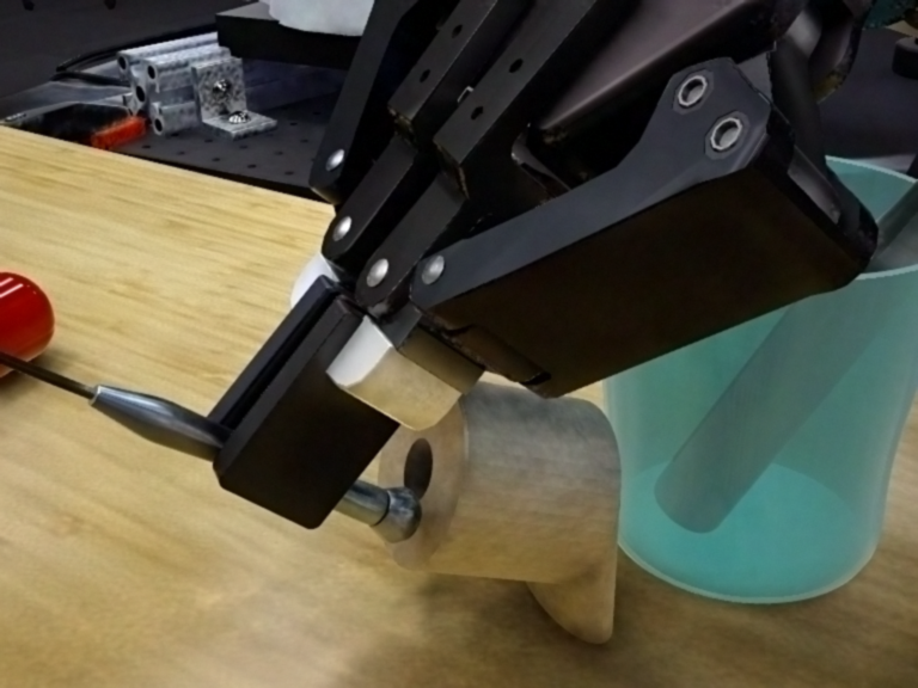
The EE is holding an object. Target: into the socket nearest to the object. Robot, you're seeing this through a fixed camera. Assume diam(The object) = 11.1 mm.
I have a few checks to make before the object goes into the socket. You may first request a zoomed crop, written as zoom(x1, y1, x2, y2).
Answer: zoom(280, 350, 590, 660)
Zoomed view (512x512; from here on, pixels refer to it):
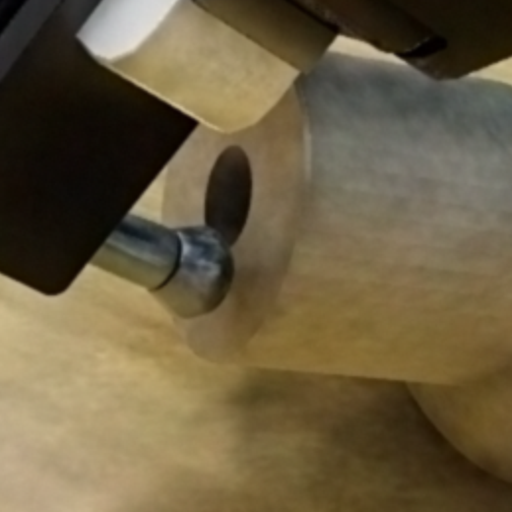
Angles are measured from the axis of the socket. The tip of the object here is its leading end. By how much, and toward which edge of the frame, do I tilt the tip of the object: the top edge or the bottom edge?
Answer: 13° toward the top edge
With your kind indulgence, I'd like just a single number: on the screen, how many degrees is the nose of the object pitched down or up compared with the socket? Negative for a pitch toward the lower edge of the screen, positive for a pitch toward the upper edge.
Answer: -13°
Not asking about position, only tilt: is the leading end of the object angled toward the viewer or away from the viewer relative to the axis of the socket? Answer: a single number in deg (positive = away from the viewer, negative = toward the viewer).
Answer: +10
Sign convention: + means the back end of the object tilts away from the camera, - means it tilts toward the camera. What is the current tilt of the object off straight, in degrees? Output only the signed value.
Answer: -10
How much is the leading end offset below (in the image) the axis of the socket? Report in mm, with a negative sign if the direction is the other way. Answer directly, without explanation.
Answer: +9.8
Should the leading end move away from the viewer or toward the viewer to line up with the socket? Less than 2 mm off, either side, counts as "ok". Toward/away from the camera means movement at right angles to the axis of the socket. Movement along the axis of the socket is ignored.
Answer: away
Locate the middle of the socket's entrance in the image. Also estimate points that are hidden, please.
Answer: (227,197)
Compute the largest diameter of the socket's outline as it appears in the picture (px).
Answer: 106 px
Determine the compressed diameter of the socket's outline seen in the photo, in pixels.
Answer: 46 px
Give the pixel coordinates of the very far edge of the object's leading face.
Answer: (188,274)
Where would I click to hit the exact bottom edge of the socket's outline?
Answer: (220,250)
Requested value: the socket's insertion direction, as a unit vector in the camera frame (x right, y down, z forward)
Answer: [0.88, 0.17, 0.45]
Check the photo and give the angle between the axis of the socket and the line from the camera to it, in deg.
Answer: 64 degrees
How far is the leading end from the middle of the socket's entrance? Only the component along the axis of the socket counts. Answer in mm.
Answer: 3.1 mm
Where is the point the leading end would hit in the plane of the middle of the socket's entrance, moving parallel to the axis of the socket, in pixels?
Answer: (236,283)
